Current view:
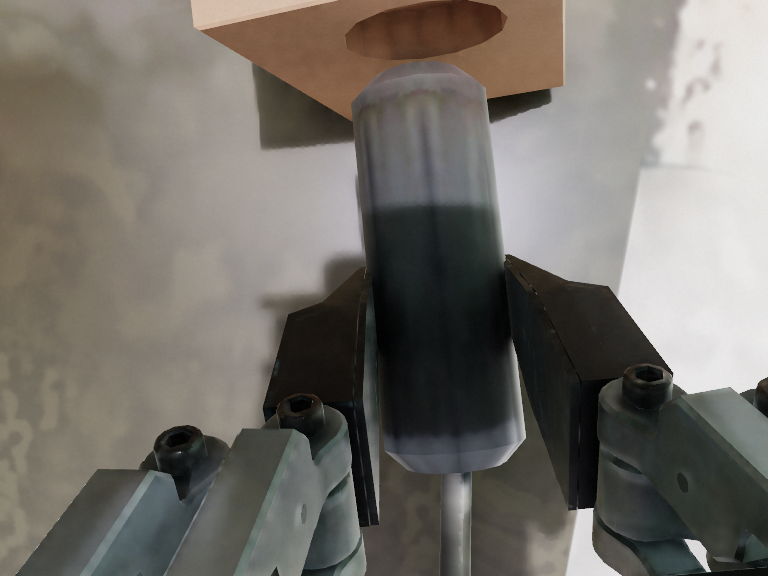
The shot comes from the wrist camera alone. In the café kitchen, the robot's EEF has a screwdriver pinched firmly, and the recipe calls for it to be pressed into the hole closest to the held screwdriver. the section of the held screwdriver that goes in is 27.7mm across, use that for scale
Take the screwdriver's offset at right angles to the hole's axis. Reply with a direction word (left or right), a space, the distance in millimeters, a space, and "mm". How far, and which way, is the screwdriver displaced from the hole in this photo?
left 2.5 mm
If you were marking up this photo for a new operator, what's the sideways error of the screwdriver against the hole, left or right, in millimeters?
Left, 2.5 mm
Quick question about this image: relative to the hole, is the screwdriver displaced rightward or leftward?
It's displaced leftward.
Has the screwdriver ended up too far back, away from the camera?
Yes
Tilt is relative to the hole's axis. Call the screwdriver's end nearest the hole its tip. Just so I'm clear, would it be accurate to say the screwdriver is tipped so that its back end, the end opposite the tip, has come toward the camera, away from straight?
Yes
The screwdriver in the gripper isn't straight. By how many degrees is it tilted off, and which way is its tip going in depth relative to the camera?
7°, tip away from the camera
